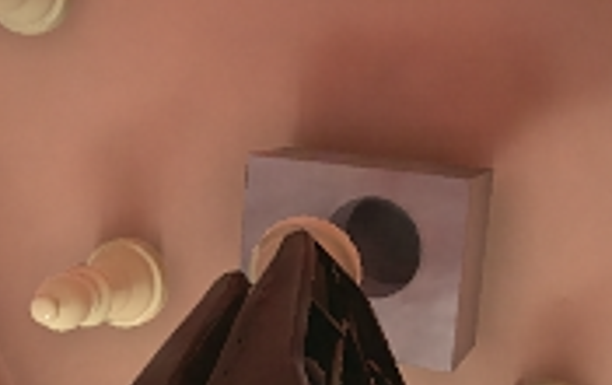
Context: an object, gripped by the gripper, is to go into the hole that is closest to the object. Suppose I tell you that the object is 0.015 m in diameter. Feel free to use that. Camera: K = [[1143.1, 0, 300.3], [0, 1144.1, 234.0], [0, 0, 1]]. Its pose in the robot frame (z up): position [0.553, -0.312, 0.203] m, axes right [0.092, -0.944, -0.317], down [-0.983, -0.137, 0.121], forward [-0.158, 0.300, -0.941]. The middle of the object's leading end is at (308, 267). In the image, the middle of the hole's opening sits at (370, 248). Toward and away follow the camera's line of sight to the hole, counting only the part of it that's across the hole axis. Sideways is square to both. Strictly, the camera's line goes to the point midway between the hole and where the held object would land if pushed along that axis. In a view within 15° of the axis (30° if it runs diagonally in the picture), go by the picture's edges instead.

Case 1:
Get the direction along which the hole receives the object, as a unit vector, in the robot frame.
[0.00, 0.00, -1.00]
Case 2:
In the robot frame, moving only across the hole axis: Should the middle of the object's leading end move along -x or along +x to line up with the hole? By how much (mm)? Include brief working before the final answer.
Move toward the bottom of the picture ≈ 1.6 mm, along [-0.83, -0.55, 0.00]
Move to the far side ≈ 0.2 mm, along [-0.55, 0.83, 0.00]
x: 1.6 × -0.83 + 0.2 × -0.55 = -1.4 mm
So: -x, 1.4 mm
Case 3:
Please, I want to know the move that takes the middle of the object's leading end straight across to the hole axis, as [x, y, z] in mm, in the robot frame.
[-1.4, -0.7, 0.0]
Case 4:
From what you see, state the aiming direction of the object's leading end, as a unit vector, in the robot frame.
[0.21, 0.10, -0.97]
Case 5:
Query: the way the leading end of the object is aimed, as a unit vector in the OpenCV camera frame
[0.23, -0.33, 0.91]
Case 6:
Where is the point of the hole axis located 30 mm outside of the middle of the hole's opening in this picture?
(314, 276)
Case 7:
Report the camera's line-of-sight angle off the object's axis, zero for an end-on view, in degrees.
25 degrees
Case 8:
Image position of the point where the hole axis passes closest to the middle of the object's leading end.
(312, 278)
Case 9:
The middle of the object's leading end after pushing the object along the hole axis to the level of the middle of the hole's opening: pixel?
(367, 239)
